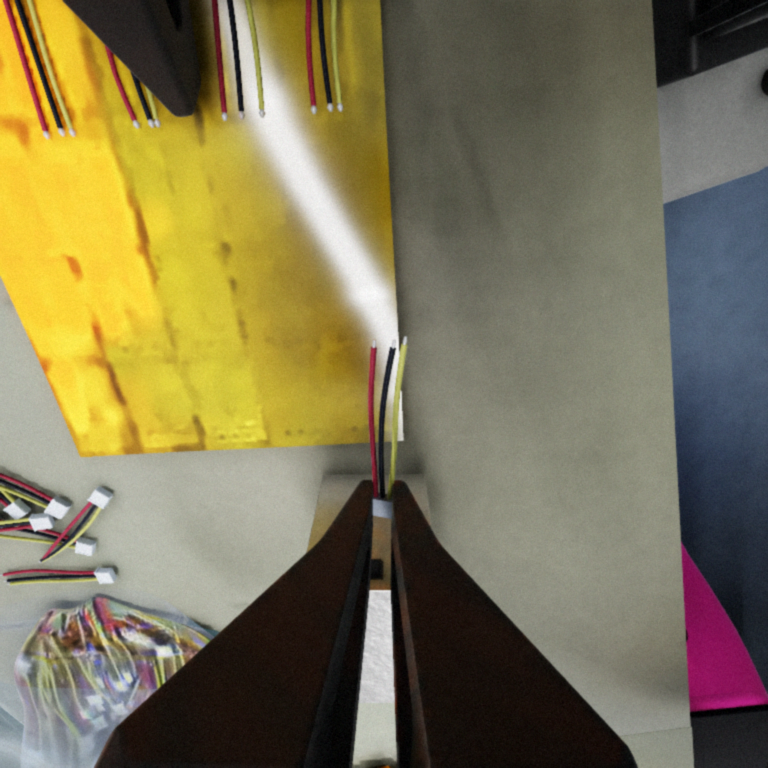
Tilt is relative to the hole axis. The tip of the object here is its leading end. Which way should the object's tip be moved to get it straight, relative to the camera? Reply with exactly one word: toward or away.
toward
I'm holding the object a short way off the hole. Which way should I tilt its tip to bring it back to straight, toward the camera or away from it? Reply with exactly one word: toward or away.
toward
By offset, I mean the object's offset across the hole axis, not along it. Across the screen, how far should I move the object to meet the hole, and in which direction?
6.0 mm to the left
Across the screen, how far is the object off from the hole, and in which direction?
6.0 mm to the right
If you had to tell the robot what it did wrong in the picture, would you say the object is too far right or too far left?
I'd say it's too far right.
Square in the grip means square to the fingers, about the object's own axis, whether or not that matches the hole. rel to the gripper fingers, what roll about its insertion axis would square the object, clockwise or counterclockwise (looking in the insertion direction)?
counterclockwise
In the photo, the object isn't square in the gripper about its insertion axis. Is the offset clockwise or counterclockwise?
Clockwise
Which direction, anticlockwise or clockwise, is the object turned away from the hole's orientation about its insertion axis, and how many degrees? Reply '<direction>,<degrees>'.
clockwise,13.0
